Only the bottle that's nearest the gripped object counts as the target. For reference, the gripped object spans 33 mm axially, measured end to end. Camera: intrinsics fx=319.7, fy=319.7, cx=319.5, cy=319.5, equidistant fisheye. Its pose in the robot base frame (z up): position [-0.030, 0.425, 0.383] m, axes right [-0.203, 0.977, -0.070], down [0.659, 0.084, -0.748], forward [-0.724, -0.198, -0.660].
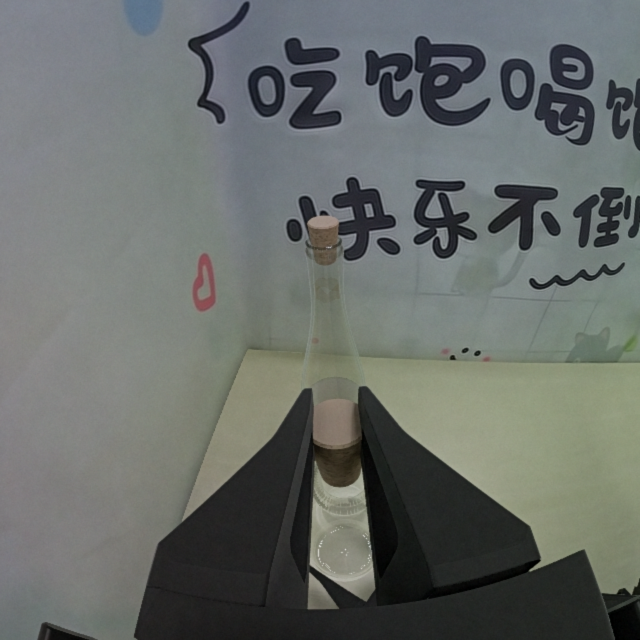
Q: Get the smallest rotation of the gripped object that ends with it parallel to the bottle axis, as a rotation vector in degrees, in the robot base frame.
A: [-3, 10, 0]

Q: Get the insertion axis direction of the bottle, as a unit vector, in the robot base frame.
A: [0.00, 0.00, -1.00]

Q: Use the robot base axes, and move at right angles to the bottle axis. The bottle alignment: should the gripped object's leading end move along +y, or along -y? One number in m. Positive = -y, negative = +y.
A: -0.0015

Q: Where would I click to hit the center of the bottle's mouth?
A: [344, 474]

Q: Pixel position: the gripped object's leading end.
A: [340, 471]

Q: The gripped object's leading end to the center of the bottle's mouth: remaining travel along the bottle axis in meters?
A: 0.0046 m

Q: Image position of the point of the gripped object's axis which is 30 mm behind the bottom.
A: [336, 427]

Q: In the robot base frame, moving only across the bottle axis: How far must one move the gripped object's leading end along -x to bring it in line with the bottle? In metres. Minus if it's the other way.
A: 0.0005

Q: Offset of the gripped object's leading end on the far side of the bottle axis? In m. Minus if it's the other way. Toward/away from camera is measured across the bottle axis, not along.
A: -0.0002

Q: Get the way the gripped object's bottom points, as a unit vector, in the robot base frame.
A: [0.17, 0.06, -0.98]

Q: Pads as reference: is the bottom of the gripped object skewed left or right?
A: Right

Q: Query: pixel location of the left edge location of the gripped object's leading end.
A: [320, 472]

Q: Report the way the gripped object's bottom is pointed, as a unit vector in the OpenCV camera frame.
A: [0.09, 0.85, 0.52]

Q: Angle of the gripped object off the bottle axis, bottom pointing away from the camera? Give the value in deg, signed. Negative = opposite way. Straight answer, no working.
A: -10

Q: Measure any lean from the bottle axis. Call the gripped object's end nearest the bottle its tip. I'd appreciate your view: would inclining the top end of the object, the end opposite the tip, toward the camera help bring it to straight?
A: Yes

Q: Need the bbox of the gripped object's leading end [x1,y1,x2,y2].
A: [320, 455, 361, 488]

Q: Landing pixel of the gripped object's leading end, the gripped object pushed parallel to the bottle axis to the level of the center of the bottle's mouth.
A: [340, 475]

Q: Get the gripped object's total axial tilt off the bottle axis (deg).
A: 10°
